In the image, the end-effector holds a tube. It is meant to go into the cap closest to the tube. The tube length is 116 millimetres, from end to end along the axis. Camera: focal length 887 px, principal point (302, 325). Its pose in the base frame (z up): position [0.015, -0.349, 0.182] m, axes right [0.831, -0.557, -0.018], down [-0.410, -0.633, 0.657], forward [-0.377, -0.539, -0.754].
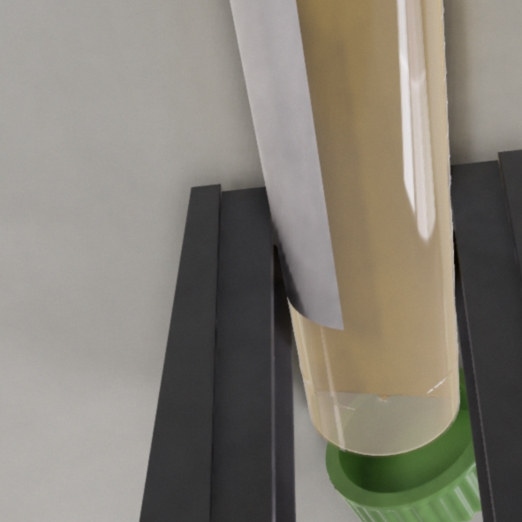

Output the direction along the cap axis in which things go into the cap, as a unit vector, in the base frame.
[-0.10, -0.99, 0.02]
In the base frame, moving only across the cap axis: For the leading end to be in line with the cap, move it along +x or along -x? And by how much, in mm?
+x, 0.4 mm
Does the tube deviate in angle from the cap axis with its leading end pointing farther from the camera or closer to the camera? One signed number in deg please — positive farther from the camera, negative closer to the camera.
7
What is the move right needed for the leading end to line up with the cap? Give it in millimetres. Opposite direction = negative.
0.5
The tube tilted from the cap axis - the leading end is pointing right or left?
Left
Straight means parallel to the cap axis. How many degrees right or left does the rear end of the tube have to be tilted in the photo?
18° left.
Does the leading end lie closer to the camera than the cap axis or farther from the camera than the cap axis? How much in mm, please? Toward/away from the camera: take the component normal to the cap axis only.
Closer, 0.2 mm
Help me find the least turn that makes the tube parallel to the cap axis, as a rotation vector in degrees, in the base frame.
[0, 0, 20]
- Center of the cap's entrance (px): (406, 431)
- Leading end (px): (383, 401)
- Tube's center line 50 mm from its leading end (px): (355, 161)
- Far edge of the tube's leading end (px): (357, 356)
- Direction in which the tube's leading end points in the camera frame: [0.14, 0.76, 0.63]
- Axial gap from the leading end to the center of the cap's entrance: 9.3 mm
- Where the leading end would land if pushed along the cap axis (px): (404, 433)
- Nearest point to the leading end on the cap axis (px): (385, 399)
